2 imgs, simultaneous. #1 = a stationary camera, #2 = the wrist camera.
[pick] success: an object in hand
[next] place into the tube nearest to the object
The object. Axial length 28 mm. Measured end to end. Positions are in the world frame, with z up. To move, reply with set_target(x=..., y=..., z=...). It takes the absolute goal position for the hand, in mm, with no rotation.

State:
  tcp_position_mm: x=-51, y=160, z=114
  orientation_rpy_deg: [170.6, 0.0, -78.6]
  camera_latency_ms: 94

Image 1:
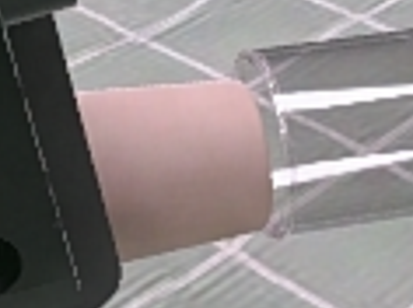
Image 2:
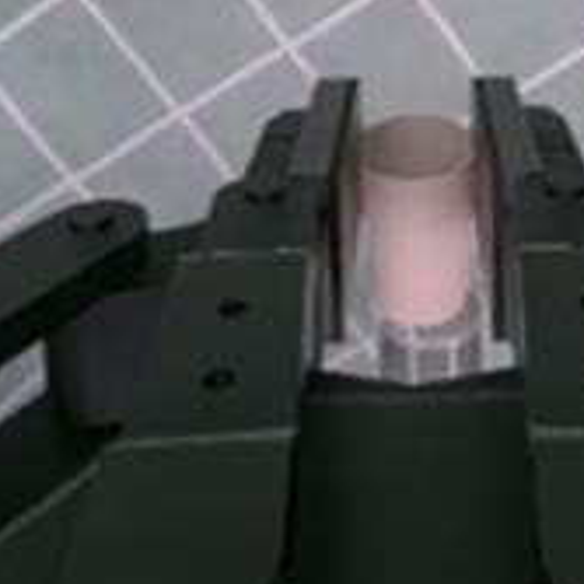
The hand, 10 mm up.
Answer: set_target(x=-51, y=160, z=124)
